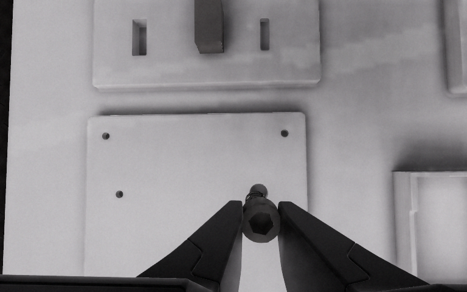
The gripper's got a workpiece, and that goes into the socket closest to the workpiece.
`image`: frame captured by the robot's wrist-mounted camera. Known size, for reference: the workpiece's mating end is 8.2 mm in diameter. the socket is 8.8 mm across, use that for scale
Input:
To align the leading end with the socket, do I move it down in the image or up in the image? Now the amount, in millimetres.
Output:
Up, 0.9 mm
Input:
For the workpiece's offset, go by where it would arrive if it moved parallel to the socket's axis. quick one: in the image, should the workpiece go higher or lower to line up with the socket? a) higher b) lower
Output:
a
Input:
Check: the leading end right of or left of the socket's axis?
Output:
Left
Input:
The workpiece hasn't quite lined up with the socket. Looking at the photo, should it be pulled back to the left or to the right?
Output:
It should be pulled back to the right.
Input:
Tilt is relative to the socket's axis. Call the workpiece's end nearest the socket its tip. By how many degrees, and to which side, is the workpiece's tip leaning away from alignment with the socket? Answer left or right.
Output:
3 degrees, left
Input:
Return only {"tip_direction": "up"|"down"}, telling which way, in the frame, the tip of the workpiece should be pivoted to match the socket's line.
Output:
{"tip_direction": "down"}
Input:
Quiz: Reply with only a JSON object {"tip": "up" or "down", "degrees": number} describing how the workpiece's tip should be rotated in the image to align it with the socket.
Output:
{"tip": "down", "degrees": 8}
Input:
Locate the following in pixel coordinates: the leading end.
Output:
(255, 200)
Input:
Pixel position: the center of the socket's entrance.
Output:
(258, 192)
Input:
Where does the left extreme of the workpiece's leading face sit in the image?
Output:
(244, 200)
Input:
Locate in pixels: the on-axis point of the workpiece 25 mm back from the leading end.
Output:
(260, 220)
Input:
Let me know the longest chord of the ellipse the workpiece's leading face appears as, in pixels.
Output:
21 px
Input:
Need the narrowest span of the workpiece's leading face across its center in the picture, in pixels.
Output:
20 px
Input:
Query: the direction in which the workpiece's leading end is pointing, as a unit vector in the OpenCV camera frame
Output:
[0.00, -0.08, 1.00]
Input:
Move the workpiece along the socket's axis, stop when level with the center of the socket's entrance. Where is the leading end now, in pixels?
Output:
(254, 194)
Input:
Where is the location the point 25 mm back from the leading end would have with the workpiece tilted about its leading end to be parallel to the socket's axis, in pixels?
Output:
(256, 208)
